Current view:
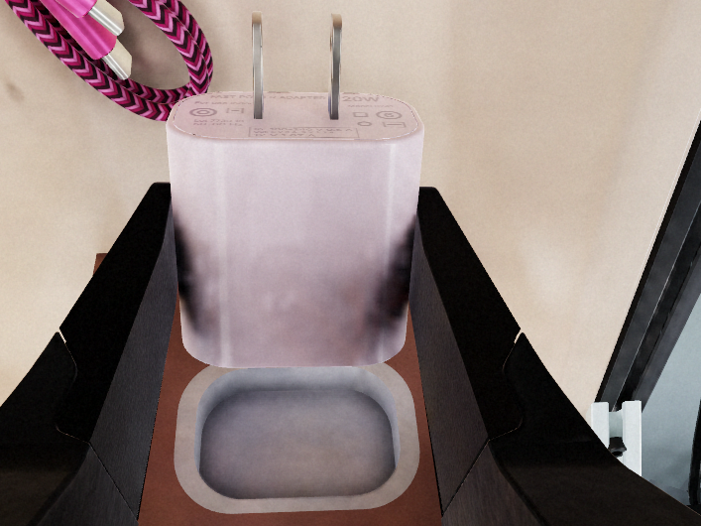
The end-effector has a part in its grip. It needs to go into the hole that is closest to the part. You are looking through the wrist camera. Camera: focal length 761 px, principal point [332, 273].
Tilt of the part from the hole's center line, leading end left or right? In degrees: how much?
Left, 1.0°

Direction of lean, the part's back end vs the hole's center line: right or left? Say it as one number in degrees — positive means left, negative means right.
-1.0

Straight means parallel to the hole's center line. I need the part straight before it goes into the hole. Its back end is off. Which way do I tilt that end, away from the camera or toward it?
Toward the camera.

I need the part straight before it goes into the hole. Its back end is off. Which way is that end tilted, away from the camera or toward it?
Away from the camera.

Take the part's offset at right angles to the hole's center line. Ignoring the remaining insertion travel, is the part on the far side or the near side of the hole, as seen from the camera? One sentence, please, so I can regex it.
It is on the far side.

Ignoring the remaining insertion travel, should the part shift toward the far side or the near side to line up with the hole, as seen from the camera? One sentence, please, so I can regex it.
It should shift toward the near side.
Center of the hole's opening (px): [297, 428]
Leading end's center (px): [294, 327]
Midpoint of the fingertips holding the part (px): [295, 210]
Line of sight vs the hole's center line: 26.5°
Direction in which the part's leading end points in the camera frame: [-0.03, 0.88, 0.48]
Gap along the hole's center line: 39.8 mm
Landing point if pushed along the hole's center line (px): [295, 420]
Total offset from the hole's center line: 2.2 mm
